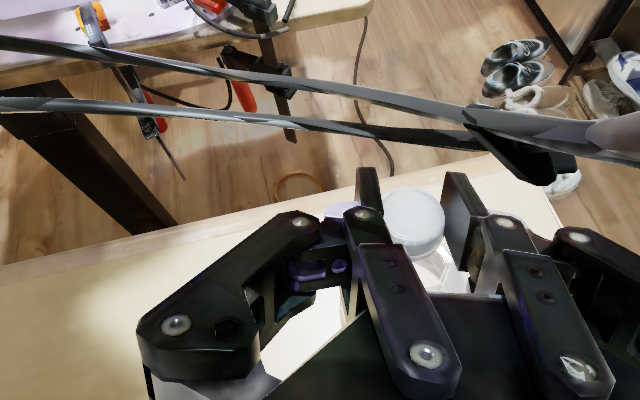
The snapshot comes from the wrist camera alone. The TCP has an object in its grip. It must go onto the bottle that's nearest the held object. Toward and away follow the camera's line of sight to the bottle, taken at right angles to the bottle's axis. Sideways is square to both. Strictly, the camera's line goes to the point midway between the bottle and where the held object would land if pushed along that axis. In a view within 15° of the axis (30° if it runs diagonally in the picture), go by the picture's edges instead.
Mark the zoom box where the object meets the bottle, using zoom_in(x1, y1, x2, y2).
zoom_in(330, 110, 530, 310)
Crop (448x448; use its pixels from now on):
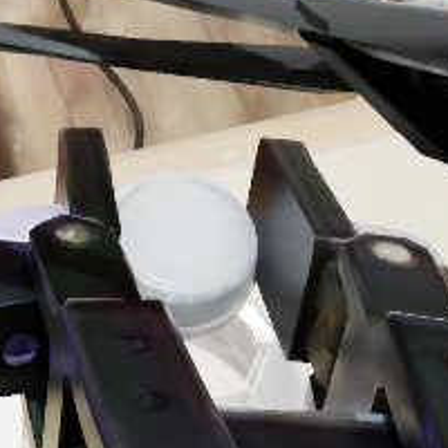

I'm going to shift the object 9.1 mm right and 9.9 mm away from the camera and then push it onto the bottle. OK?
Not yet. That move goes the wrong way. Swing the object's upper end 8 degrees toward the camera, pivoting on its bottom. Shift the object 9.1 mm right and 9.9 mm toward the camera. Then slide it straight on.

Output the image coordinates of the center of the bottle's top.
(198,341)

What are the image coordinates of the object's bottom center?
(167,265)

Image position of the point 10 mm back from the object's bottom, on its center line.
(178,235)

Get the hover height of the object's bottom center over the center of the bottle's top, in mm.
4.2 mm

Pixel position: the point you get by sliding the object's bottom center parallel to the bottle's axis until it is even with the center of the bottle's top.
(165,274)
